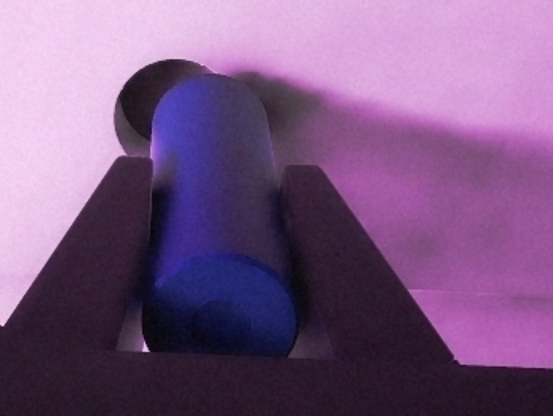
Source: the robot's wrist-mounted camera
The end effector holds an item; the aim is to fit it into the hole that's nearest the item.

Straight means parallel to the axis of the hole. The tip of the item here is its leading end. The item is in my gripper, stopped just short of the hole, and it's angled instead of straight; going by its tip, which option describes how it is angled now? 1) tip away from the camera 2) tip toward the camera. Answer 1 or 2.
2
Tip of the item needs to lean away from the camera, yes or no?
Yes
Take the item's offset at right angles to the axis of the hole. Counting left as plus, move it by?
4.7 mm
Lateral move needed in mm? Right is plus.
-4.7 mm
